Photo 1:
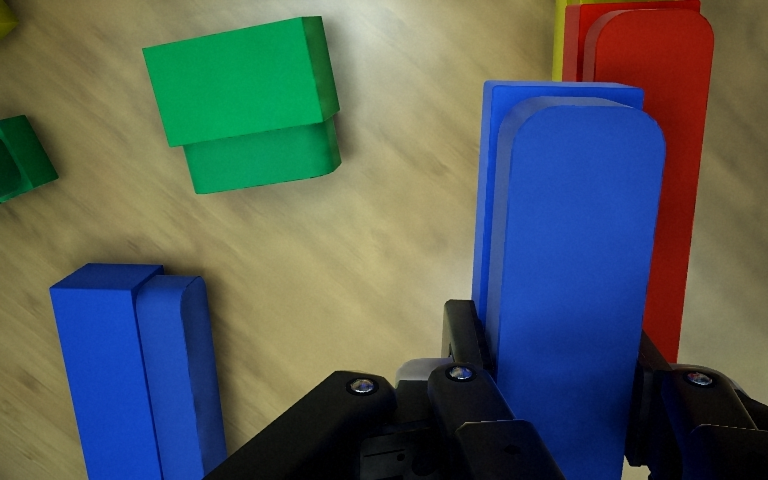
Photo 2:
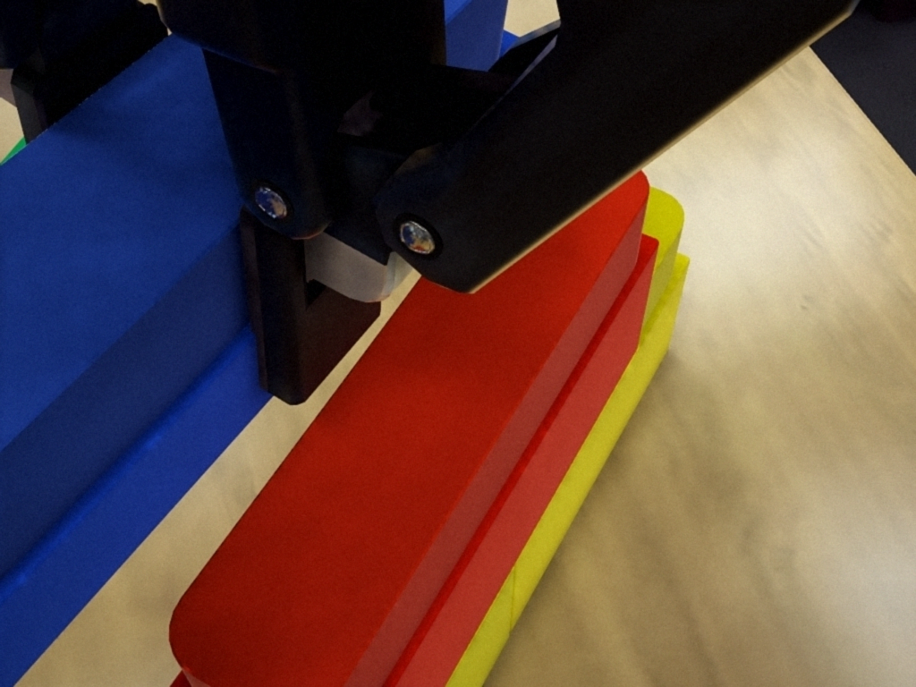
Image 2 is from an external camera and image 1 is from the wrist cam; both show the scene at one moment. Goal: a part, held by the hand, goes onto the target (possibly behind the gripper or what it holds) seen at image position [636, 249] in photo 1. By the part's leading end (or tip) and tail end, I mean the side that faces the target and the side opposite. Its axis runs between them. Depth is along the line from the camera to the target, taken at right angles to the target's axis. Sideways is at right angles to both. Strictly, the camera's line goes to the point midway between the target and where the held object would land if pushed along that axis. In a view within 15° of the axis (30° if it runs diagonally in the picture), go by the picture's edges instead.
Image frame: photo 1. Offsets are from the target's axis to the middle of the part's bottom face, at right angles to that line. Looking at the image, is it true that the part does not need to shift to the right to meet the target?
No

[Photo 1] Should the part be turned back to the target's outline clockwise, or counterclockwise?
counterclockwise

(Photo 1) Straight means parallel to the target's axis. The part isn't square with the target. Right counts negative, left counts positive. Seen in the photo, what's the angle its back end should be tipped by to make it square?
6°

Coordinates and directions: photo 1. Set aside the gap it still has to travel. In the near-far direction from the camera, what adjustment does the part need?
Move it nearer the camera.

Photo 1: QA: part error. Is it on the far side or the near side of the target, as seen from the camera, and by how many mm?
Far side, 5.8 mm

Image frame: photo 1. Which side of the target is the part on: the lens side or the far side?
the far side
